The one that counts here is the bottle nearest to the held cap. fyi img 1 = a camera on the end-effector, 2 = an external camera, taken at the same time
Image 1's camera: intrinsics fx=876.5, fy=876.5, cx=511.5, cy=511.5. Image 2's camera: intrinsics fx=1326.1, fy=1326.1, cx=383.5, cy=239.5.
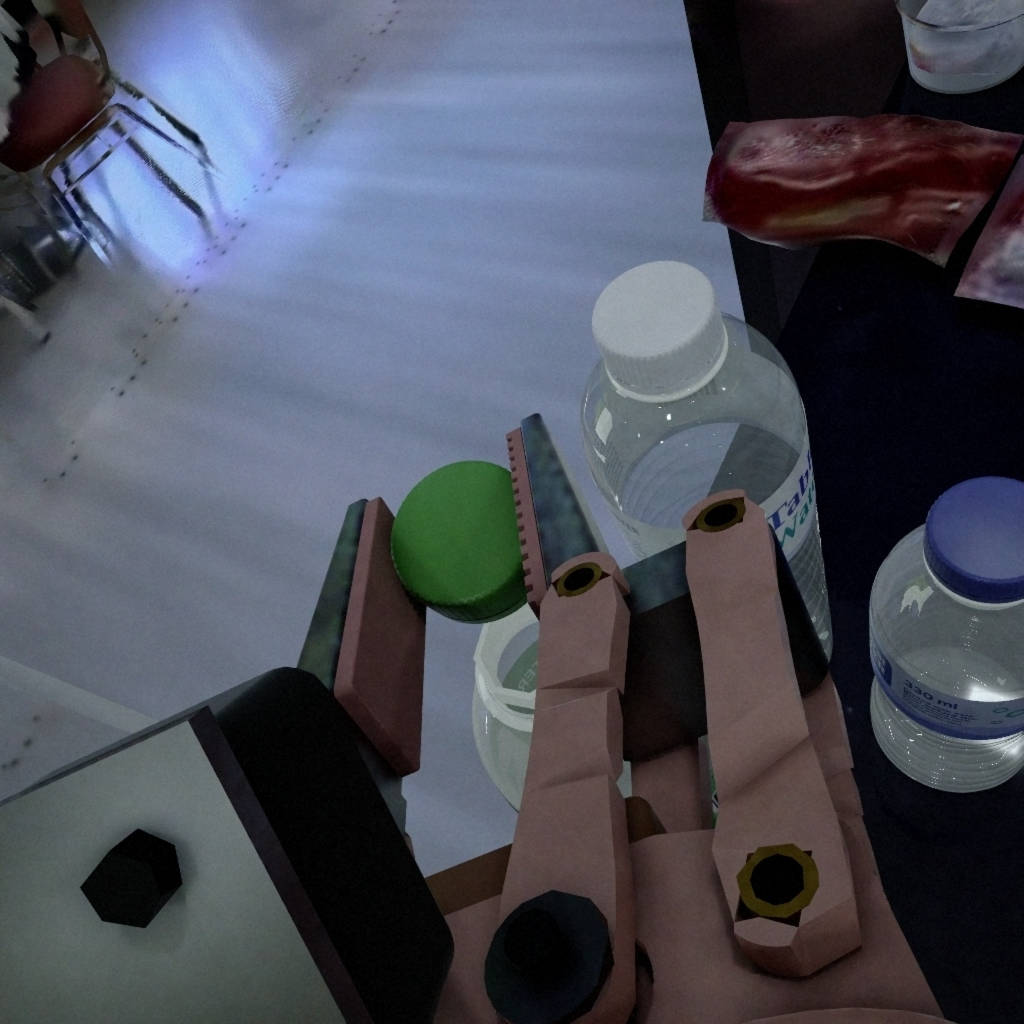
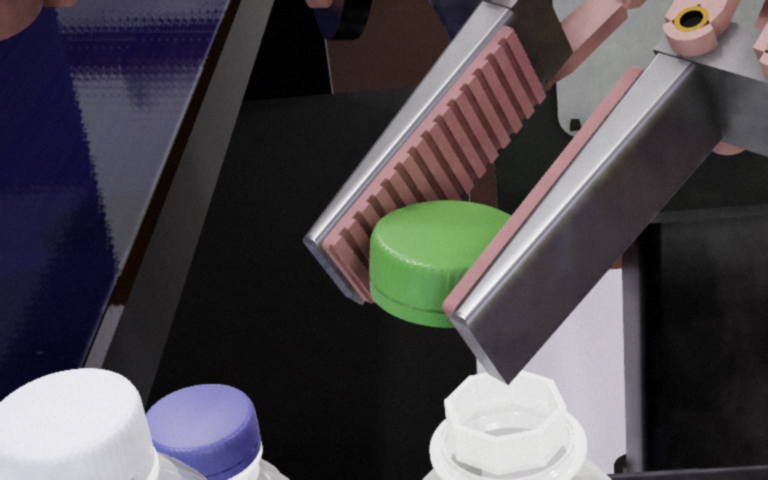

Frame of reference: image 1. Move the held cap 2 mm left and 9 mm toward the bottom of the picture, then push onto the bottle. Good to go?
Not yet. Tilt the held cap's upper end 7 deg toward the top of the picture, pivoting on its bottom. Then make that move, and guide it straight on.
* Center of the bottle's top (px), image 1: (524, 646)
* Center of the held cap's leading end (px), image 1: (482, 550)
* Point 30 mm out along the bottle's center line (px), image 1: (471, 590)
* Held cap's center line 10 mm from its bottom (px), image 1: (461, 532)
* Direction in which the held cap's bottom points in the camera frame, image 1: [0.34, 0.36, 0.87]
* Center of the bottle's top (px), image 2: (504, 403)
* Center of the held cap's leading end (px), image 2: (449, 288)
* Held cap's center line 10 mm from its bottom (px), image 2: (450, 239)
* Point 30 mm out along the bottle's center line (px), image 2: (494, 272)
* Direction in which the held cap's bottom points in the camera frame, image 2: [-0.01, 0.90, 0.44]
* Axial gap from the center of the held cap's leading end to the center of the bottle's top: 29 mm
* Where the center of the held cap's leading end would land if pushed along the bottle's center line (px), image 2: (461, 415)
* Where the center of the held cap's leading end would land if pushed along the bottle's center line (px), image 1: (531, 607)
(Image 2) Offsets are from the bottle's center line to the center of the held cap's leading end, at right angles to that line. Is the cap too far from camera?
No
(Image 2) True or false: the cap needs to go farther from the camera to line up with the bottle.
True
